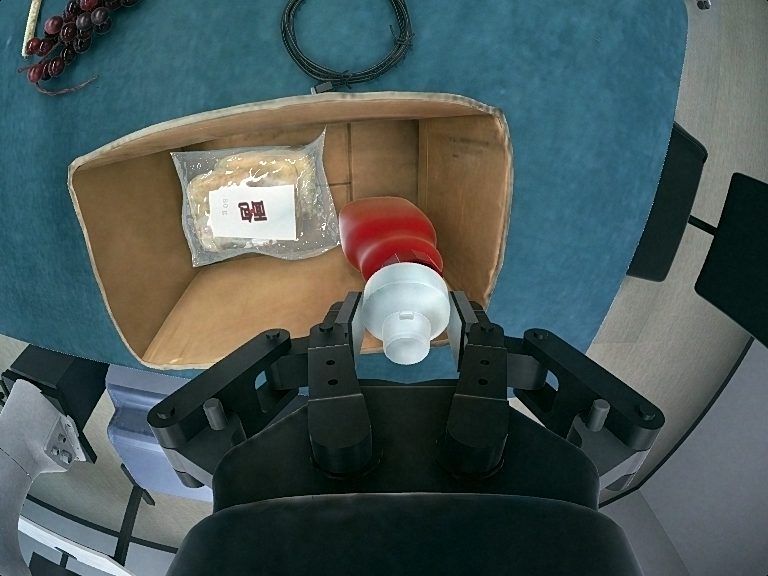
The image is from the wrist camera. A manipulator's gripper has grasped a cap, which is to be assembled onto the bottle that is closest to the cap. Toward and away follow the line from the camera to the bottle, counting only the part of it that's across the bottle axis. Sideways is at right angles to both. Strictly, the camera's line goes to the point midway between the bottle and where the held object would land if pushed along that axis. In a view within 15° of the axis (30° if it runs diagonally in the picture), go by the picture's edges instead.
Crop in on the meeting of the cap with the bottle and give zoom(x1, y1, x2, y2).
zoom(300, 220, 460, 380)
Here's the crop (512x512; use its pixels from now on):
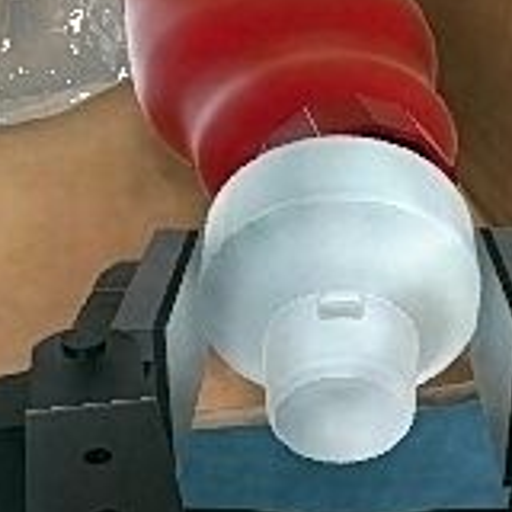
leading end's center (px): (339, 244)
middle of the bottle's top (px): (362, 219)
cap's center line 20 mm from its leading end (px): (340, 337)
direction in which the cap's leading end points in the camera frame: [0.04, -0.63, 0.78]
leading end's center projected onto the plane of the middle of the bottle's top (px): (319, 199)
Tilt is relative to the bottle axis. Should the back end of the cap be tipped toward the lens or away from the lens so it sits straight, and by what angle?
Toward the lens, 6°
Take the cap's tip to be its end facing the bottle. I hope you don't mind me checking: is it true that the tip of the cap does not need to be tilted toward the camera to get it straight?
Yes
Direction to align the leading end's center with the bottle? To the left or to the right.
right
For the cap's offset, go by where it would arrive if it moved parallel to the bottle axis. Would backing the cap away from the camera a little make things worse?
No
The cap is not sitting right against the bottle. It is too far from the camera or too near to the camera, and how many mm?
Too near to the camera, by 7 mm.
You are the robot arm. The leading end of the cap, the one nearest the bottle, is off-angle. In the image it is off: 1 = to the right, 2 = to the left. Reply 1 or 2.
1
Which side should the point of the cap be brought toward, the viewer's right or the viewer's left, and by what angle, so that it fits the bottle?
The viewer's left, 15°
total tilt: 16°
